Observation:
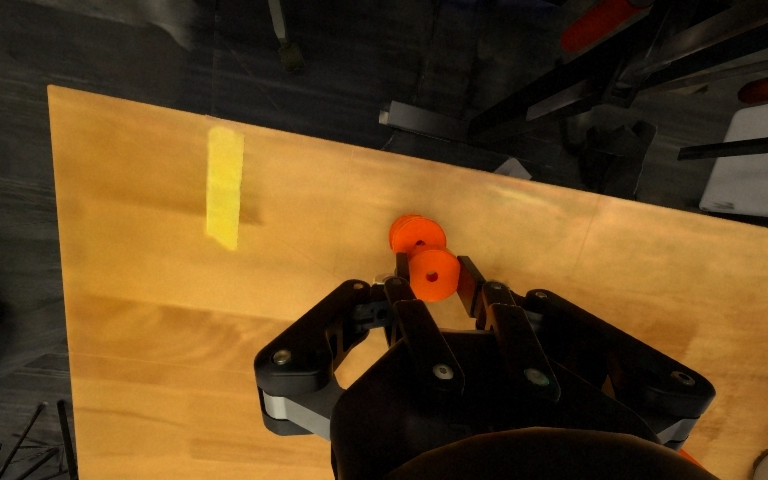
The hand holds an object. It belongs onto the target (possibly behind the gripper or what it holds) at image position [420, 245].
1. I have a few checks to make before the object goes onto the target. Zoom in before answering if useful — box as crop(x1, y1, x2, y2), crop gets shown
crop(350, 200, 500, 350)
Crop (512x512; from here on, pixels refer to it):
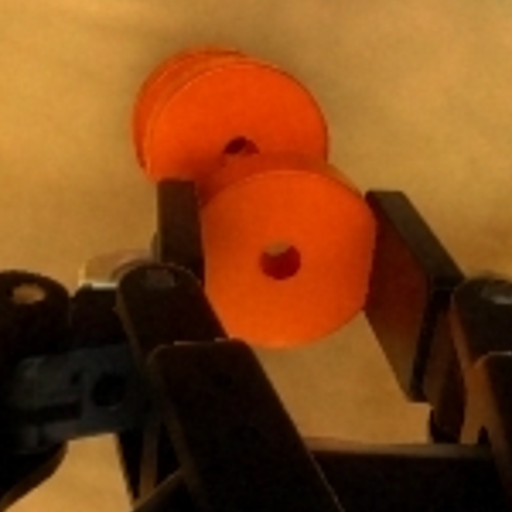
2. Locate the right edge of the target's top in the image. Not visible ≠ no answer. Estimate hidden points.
x=331, y=152
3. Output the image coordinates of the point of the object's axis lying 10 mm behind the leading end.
x=282, y=262
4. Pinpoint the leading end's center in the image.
x=274, y=237
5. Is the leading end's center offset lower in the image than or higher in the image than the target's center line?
lower
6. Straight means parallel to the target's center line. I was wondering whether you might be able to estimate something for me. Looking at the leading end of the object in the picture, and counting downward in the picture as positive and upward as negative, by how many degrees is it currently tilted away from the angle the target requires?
-8°
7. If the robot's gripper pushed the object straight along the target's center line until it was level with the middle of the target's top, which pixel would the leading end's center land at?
x=262, y=220
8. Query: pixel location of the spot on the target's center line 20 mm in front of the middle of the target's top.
x=261, y=179
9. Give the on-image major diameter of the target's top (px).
184 px
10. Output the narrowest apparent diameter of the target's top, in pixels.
174 px
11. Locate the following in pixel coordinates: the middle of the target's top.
x=240, y=153
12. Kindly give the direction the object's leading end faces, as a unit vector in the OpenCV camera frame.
[0.03, -0.35, 0.94]
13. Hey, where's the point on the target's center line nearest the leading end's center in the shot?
x=250, y=166
